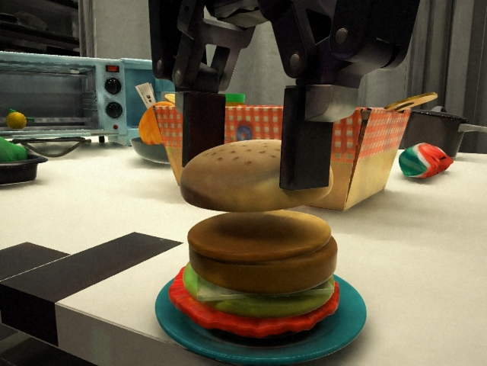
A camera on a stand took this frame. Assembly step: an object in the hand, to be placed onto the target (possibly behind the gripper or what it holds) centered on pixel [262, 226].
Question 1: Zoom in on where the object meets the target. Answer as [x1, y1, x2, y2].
[120, 60, 390, 330]
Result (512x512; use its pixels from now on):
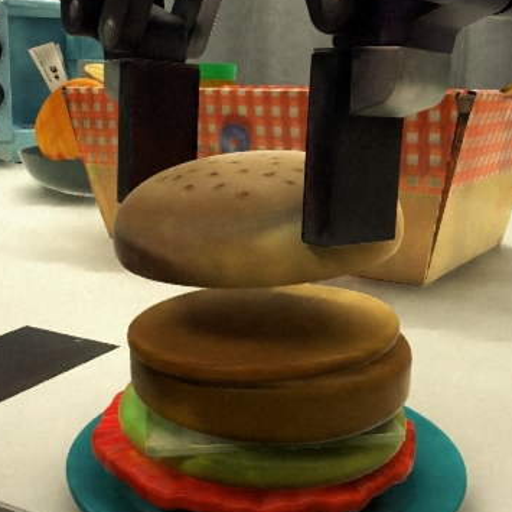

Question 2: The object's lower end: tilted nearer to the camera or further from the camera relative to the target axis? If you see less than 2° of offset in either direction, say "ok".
Further

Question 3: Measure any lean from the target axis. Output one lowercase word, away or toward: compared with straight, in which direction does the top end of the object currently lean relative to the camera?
toward

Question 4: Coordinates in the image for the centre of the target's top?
(269, 316)

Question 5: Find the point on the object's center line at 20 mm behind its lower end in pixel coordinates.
(253, 163)

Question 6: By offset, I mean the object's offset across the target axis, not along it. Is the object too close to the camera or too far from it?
Too far

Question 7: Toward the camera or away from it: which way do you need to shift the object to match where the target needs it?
Toward

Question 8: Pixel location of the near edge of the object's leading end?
(257, 292)

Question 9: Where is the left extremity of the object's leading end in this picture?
(119, 252)

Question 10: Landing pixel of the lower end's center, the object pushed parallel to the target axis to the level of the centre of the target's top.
(257, 311)

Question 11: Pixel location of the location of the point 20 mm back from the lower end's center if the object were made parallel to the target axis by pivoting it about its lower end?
(259, 162)

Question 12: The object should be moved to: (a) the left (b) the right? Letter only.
b

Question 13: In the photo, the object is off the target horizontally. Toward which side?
The left side

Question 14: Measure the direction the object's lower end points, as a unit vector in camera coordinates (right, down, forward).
[0.06, 0.97, 0.25]

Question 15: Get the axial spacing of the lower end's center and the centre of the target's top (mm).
16.5 mm

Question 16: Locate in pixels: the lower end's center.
(258, 245)

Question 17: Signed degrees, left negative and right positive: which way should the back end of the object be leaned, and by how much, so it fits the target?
+4°
